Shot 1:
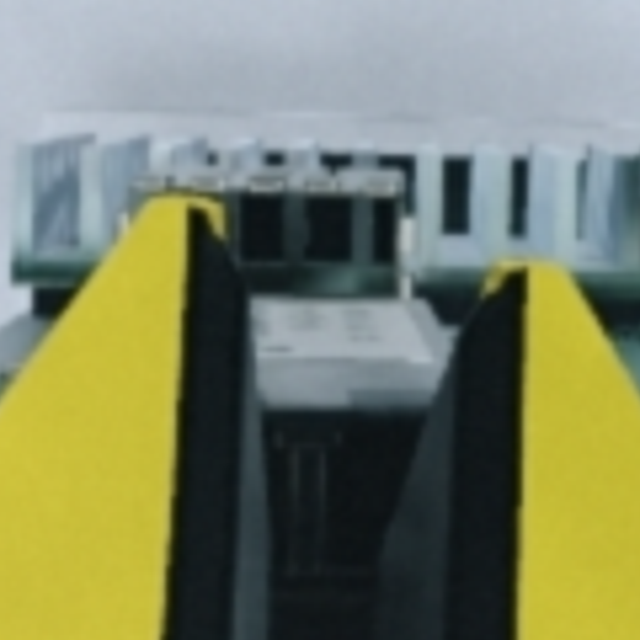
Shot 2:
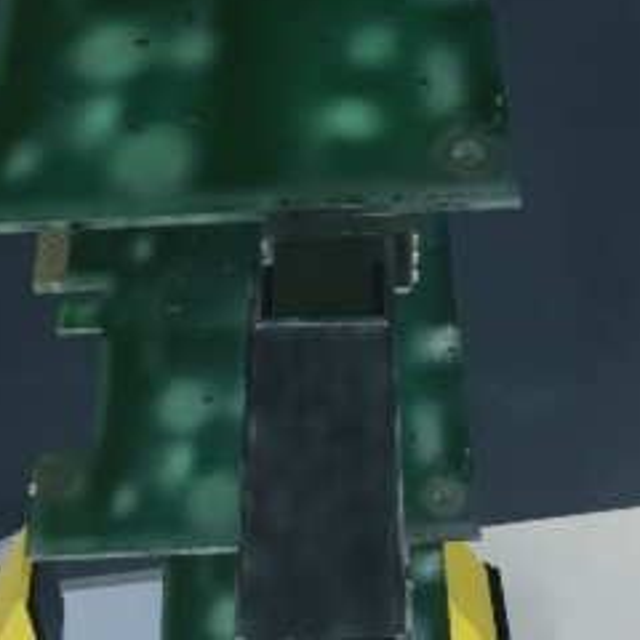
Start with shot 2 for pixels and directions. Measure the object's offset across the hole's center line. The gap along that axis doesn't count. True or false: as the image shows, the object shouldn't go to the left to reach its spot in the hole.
True

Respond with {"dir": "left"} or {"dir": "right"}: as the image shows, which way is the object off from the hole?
{"dir": "left"}

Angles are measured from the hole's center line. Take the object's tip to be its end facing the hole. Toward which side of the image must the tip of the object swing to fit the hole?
Left

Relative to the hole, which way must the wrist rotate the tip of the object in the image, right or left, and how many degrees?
Left, 2.0 degrees

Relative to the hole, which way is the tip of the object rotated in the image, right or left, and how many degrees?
Right, 2.0 degrees

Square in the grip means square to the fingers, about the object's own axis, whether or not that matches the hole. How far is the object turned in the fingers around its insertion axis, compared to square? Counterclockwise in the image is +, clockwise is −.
4.7°

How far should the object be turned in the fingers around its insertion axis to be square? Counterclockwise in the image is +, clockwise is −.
-4.7°

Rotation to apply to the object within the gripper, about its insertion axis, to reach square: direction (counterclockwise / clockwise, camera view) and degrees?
clockwise, 4.7°

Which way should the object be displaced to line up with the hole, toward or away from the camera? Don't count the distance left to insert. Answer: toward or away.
away

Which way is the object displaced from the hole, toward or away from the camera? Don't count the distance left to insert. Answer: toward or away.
toward

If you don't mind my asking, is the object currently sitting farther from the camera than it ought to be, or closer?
closer
